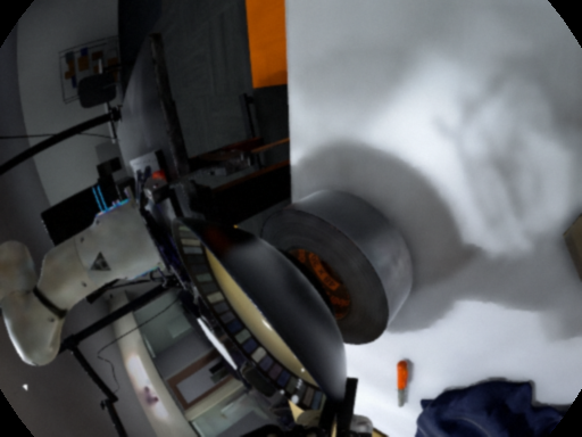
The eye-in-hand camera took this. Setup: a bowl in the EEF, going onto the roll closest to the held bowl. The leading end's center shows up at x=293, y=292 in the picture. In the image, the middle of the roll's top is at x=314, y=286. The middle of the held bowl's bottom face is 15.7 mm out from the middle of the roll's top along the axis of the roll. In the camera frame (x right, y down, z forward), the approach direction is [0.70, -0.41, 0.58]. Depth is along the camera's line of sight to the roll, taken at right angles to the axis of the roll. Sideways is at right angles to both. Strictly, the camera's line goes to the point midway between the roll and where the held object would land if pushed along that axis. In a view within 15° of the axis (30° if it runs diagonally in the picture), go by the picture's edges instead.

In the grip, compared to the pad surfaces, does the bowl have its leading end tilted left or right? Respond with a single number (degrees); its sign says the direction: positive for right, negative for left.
30
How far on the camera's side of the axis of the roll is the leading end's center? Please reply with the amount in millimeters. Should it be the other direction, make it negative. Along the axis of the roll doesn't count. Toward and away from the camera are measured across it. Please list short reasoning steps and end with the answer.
Leading end at x=293, y=292, roll at x=314, y=286
Gap along the axis ≈ 15.7 mm
Pushed straight on, it lands at x=305, y=282
Its miss has a component of 4.3 px away from the camera
Scale that way ≈ 0.55 px/mm
Offset = 4.3 / 0.55 = 7.8 mm
=> -7.8
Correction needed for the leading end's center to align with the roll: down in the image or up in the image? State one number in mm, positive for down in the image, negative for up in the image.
7.8
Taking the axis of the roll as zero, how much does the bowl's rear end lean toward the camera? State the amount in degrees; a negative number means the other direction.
-1
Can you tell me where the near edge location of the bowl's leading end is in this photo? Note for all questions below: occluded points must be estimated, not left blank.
x=314, y=273
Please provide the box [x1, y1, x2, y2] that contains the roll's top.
[260, 209, 388, 344]
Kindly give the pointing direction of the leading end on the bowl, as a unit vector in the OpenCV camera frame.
[0.71, -0.42, 0.56]
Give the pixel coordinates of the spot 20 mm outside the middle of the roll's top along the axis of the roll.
x=298, y=299
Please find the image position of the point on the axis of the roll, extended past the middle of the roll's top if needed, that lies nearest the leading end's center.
x=302, y=296
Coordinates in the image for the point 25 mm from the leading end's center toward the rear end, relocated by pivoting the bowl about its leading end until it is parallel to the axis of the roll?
x=272, y=308
